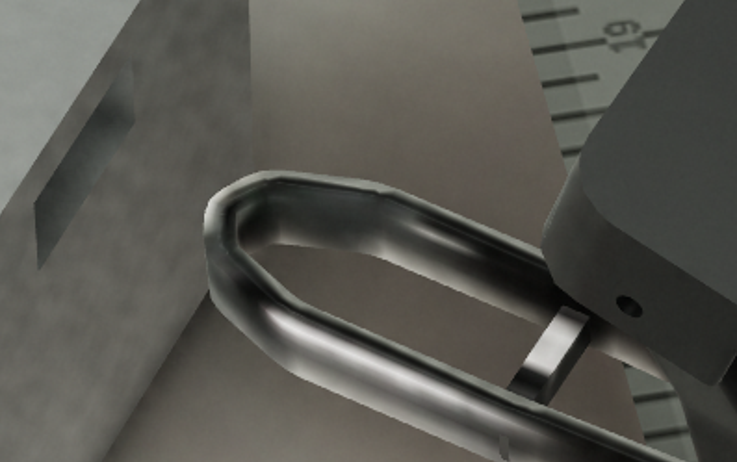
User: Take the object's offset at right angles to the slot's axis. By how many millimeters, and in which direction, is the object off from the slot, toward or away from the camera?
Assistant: 2.6 mm away from the camera

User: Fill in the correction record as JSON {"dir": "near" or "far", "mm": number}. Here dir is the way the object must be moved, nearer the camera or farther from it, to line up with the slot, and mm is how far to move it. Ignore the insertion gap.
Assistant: {"dir": "near", "mm": 2.6}

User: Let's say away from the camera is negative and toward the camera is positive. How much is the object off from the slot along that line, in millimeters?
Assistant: -2.6 mm

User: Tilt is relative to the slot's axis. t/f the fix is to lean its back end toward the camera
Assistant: false

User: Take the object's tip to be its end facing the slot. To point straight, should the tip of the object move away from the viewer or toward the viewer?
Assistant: toward

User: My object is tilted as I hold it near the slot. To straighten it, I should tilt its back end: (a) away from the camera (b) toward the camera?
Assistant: a

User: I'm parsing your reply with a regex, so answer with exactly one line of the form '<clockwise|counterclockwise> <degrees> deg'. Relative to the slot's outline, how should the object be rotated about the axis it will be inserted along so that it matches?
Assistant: clockwise 4 deg

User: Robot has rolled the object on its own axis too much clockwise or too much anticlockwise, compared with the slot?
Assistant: anticlockwise

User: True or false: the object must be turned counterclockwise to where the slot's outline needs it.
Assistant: False

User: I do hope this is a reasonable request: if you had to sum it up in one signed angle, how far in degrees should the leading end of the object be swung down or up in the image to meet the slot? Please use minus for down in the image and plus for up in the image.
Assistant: -5°

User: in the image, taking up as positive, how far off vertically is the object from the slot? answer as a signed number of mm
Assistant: -1.5 mm

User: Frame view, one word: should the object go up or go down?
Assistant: up

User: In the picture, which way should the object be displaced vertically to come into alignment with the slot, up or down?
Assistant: Up
